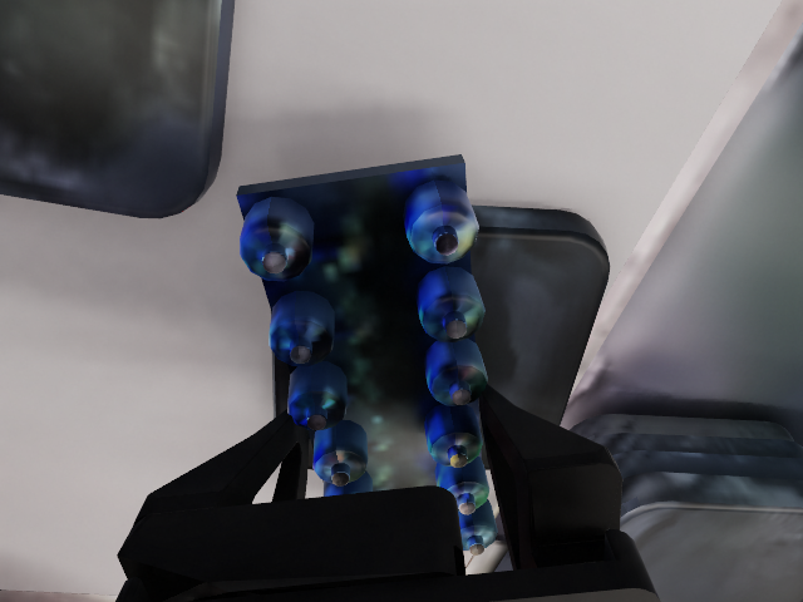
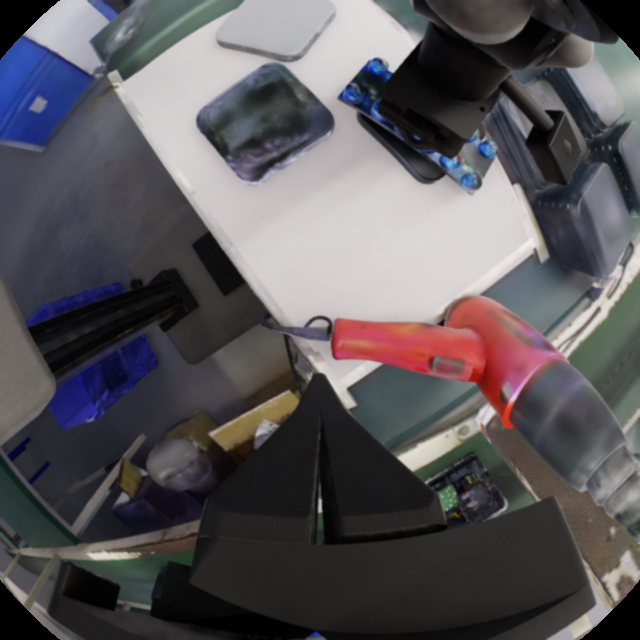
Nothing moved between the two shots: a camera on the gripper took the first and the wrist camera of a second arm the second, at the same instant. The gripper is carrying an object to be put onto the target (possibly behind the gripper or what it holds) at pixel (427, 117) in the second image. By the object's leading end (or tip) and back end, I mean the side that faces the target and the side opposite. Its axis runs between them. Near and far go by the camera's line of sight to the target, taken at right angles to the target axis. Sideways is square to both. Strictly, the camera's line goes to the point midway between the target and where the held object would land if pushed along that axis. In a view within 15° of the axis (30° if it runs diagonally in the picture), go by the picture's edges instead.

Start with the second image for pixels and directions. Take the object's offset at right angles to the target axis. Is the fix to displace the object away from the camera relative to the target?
Yes

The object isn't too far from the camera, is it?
No, it isn't.

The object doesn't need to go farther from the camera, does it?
Yes, it does.

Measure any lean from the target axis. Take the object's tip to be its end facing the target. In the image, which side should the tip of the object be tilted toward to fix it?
Right

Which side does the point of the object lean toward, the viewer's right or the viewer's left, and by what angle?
The viewer's left, 2°

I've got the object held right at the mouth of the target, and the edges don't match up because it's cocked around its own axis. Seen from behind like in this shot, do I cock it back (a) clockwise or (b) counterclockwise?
a

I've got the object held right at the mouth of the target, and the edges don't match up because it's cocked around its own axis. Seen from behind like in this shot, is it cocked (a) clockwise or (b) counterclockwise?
b

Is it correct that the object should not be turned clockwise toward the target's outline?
No
